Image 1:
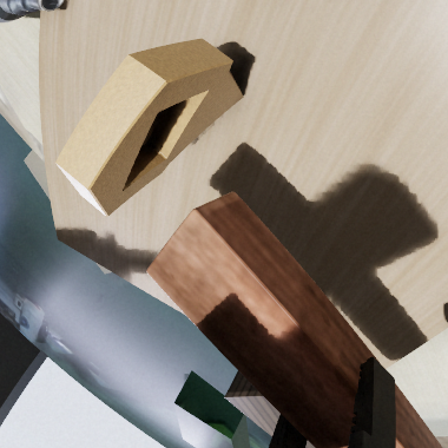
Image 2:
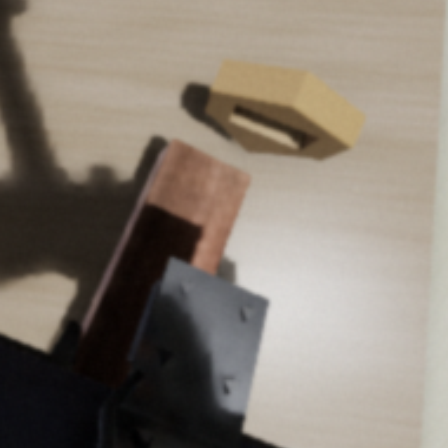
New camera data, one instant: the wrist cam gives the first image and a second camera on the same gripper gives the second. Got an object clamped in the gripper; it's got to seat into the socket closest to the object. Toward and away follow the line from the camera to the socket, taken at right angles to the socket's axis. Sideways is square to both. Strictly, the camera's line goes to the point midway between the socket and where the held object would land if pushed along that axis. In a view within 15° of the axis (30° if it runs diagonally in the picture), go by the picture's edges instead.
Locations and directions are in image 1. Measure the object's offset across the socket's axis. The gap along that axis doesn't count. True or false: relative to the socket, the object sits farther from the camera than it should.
True
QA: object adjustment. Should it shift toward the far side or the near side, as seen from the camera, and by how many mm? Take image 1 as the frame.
Near side, 12.3 mm
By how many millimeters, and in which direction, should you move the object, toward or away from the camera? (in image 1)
12.3 mm toward the camera
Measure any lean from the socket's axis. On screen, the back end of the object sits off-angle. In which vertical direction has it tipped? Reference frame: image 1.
Down
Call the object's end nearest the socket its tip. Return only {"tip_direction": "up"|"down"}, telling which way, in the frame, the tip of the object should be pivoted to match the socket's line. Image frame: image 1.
{"tip_direction": "down"}
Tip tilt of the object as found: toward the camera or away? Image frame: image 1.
As found, the tip is tilted 8° away from the camera.
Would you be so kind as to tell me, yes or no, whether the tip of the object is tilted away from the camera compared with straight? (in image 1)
Yes
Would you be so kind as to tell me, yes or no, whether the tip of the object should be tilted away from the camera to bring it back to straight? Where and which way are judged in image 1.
No
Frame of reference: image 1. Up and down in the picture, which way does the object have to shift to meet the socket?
Up
